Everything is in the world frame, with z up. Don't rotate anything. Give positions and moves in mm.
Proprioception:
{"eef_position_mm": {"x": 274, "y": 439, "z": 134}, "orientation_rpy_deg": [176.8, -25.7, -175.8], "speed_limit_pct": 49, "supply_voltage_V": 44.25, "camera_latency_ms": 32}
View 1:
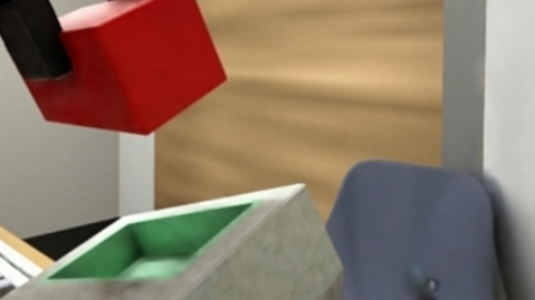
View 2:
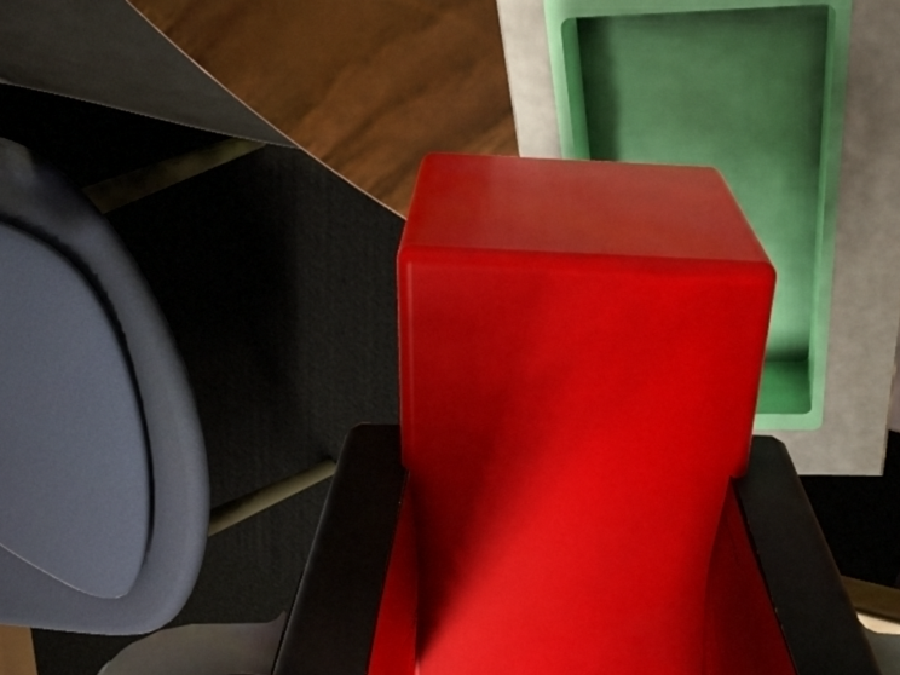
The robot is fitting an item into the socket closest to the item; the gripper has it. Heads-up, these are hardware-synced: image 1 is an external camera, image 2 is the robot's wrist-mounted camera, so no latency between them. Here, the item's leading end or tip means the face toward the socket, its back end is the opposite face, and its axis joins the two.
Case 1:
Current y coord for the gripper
439 mm
